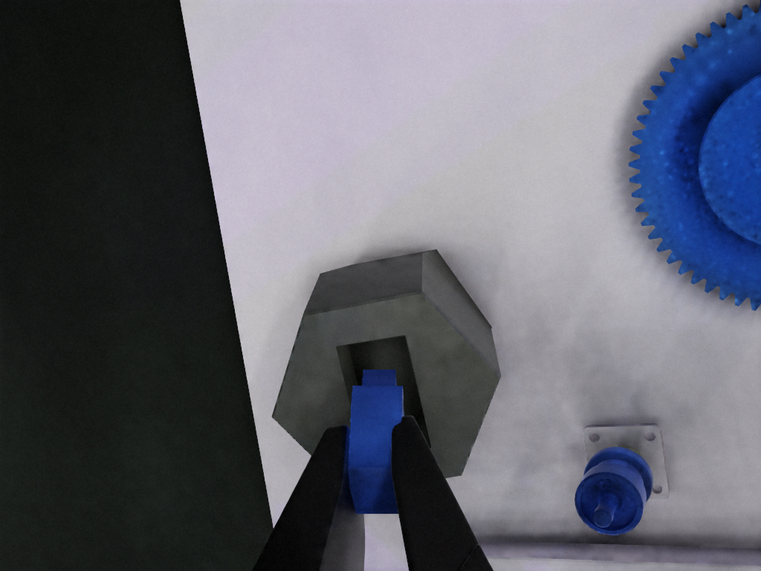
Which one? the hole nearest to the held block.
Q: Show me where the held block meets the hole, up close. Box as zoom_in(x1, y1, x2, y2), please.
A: zoom_in(240, 220, 500, 480)
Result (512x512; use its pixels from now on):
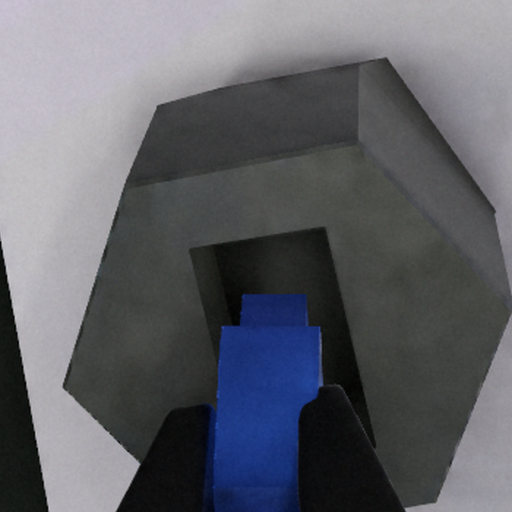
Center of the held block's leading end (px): [278, 373]
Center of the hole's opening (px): [284, 350]
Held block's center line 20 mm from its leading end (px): [271, 489]
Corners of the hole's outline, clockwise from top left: [187, 248], [326, 222], [376, 448], [243, 470]
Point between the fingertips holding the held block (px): [257, 430]
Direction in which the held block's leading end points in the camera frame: [0.04, -0.40, 0.92]
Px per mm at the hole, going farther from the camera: 8.4
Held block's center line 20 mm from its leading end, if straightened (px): [267, 470]
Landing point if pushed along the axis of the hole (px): [282, 336]
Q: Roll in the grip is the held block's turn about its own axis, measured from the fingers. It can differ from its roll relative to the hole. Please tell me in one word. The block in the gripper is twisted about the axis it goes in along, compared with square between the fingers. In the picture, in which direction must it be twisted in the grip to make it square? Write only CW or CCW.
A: CCW
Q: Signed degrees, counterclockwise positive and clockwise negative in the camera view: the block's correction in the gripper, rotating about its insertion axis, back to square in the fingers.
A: 9°
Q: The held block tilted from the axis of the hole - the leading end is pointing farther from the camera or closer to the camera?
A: Closer
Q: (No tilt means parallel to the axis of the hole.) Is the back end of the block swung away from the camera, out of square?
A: Yes
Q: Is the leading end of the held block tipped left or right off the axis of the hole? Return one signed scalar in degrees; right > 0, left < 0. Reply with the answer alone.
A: -1
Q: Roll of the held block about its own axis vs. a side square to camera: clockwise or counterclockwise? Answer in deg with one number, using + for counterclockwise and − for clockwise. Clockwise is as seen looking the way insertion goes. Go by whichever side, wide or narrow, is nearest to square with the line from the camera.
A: 6
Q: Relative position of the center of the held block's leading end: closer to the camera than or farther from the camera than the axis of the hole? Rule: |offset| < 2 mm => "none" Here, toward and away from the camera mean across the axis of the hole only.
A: none
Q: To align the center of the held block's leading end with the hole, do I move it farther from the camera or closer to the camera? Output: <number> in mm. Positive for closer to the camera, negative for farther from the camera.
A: -1.5
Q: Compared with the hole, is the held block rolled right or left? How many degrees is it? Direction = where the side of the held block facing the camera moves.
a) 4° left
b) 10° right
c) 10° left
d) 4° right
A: b
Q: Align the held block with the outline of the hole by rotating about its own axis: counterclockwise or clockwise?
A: Counterclockwise
